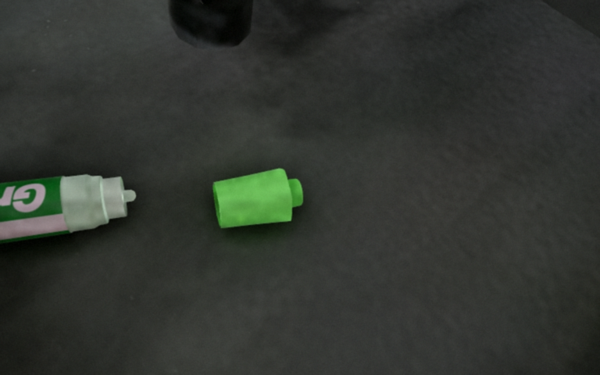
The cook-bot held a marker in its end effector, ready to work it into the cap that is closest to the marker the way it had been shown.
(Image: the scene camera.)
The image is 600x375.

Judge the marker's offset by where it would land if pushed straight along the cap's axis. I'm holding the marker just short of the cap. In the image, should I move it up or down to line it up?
down
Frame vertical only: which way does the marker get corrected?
Toward the bottom
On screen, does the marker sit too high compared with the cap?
Yes
